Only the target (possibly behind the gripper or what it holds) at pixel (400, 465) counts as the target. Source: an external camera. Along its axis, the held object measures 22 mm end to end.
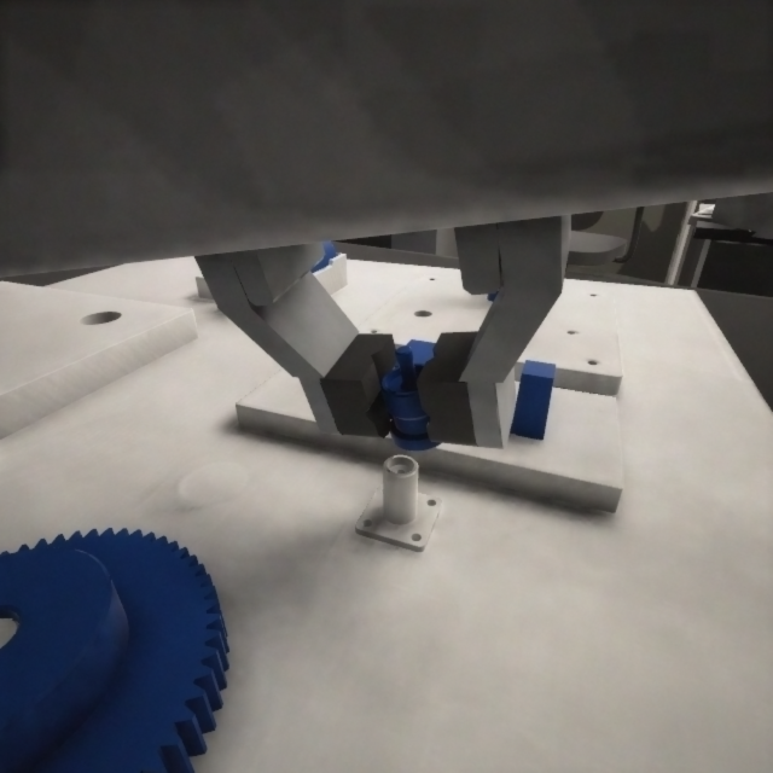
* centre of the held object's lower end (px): (421, 432)
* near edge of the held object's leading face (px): (422, 452)
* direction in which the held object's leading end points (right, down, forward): [0.21, 0.82, 0.53]
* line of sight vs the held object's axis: 51.4°

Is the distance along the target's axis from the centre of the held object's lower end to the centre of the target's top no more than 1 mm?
no
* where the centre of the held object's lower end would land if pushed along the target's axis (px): (420, 462)

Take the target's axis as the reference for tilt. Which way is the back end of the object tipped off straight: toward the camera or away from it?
The back end is tipped toward the camera.

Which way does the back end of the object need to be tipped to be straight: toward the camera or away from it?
The back end needs to be tipped away from the camera.
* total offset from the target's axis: 5 mm
